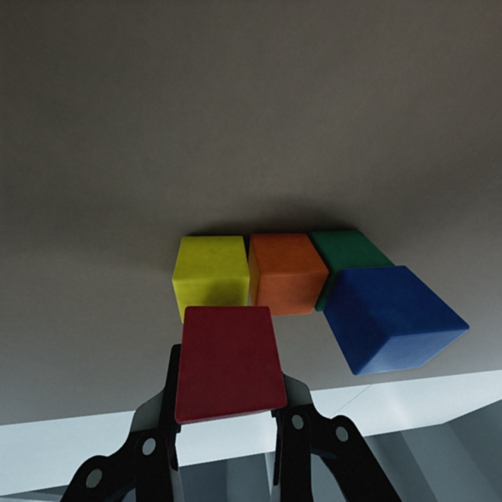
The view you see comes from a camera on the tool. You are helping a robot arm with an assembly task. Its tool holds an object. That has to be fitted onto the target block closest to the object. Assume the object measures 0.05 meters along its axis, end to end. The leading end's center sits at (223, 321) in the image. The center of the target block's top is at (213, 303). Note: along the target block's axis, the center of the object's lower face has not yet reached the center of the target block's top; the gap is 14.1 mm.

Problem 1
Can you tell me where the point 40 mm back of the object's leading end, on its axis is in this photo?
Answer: (226, 394)
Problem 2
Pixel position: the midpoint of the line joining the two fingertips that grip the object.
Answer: (224, 341)
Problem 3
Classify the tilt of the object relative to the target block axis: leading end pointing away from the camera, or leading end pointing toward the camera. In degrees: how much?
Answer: toward, 11°
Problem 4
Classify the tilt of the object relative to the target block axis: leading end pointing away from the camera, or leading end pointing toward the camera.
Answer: toward
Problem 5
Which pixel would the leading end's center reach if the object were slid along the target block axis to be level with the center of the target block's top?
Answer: (223, 304)
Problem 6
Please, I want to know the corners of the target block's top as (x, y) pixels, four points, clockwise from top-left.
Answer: (171, 280), (250, 277), (245, 320), (181, 325)
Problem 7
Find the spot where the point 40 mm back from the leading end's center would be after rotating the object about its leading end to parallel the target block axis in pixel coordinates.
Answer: (225, 390)
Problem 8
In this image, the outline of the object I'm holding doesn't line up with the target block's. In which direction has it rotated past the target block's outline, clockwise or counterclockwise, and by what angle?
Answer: Clockwise, 9°.
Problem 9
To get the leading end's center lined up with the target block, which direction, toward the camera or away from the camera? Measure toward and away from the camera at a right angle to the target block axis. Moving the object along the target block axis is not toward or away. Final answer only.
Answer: toward
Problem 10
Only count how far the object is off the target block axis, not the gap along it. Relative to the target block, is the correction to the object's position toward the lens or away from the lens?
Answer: Toward the lens
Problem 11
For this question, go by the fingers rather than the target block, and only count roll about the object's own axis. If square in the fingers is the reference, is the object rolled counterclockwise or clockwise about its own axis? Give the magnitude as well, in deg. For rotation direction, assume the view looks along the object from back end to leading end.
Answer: clockwise, 10°
